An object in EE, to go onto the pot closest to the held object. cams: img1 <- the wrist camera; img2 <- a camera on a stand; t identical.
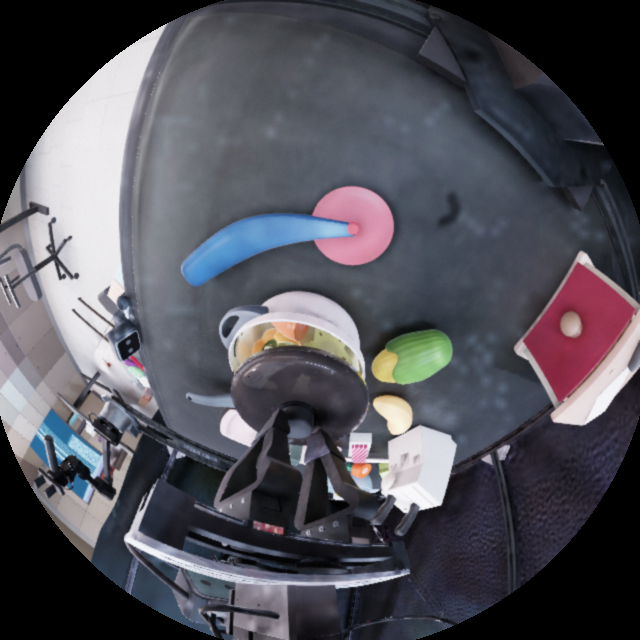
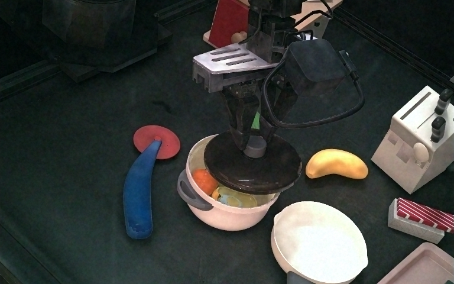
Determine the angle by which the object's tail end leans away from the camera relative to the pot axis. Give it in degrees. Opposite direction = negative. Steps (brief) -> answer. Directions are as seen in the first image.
If it were straight, the object would be seen about 58° from end-on
It's seen about 47° from end-on
Its tail end leans 58 - 47 = 11° toward the camera, so its leading end points away from the camera
Final answer: -11

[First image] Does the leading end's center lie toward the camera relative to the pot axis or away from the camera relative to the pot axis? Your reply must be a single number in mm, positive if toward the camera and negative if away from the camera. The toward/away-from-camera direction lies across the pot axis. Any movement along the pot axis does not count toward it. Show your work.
The first image: leading end at (299, 401), pot at (293, 376)
The second image: leading end at (252, 162), pot at (236, 169)
Let g be the gap along the axis, d the offset away from the first image's camera, and s the offset to the right in the first image
s ≈ 9.1 mm
In the first image it looks 19.5 mm out along the axis: 0.79 g + 0.62 d - 0.02 s = 19.5
In the second image it looks 14.9 mm across the axis (right is positive): 0.97 d + 0.24 s = 14.9
Solving: g = 14.6 mm, d = 13.1 mm
Final answer: -13.1

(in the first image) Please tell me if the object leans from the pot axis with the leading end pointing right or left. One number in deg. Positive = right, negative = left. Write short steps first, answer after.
Leading end at (299, 401)
20 mm back along its center line: (296, 420)
If it were straight, that would be at (294, 422)
The difference has a component of 1.4 px right
At about 1.29 px/mm, that's 1.4 / 1.29 = 1.1 mm
Its tail end leans asin(1.1 / 20) = 3° that way, so its leading end points left
Final answer: -3

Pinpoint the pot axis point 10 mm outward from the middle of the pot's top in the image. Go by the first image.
(291, 385)

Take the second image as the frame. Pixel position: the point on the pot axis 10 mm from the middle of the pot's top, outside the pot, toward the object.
(238, 163)

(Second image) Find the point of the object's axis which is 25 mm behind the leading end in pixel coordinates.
(255, 145)

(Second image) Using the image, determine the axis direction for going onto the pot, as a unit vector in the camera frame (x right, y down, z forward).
[-0.24, 0.69, 0.69]

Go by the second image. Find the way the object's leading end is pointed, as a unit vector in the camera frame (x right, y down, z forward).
[-0.11, 0.79, 0.60]

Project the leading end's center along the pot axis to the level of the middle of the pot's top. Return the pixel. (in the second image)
(249, 170)

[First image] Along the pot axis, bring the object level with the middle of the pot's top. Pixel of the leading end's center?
(302, 387)

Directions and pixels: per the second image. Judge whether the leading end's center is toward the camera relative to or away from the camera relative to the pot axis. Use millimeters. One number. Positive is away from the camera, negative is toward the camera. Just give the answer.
5.8

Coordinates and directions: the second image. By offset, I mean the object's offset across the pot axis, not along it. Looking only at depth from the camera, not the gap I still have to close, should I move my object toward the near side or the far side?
Toward the near side.

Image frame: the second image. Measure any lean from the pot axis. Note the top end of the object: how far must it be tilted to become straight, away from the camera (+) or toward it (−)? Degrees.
-5°
